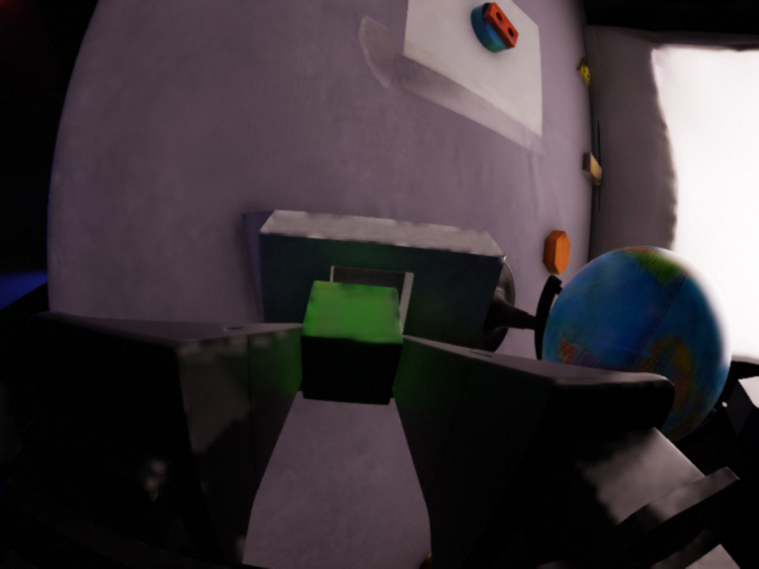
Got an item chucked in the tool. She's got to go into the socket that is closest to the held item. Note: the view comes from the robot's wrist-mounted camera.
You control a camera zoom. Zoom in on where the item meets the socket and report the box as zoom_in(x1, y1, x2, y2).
zoom_in(260, 230, 440, 410)
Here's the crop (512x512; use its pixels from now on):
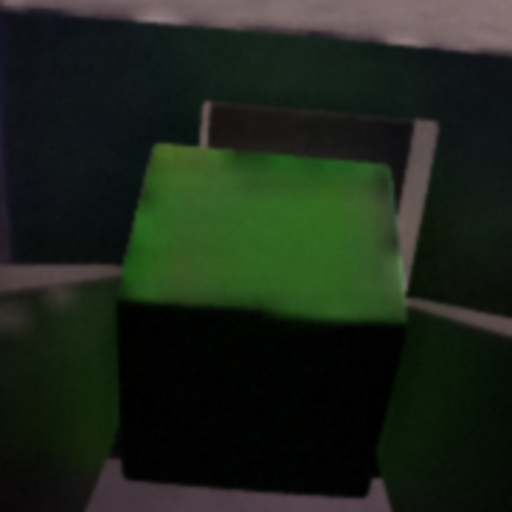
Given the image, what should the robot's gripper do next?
Swing the item's tail end 2.1° closer to the camera, pivoting on its leading end. Shift the item 5.6 mm right and 2.3 mm closer to the camera. Then slide it straight in.
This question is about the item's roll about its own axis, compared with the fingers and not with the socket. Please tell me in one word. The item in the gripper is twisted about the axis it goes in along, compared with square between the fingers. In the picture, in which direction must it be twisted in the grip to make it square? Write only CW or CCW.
CW
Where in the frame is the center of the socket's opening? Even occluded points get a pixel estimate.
(309, 209)
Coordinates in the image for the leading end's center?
(263, 245)
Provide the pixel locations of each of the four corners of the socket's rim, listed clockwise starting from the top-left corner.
(202, 100), (440, 121), (404, 304), (193, 288)
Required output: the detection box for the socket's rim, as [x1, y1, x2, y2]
[193, 100, 440, 304]
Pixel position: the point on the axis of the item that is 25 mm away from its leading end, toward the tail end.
(253, 397)
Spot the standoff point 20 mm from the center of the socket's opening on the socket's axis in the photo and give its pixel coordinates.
(311, 314)
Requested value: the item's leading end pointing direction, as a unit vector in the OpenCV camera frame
[-0.02, -0.54, 0.84]
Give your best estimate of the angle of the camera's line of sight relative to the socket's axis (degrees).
33.8°
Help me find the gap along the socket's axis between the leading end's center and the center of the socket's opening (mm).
4.6 mm
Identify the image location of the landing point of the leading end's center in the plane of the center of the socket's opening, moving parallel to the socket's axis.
(264, 223)
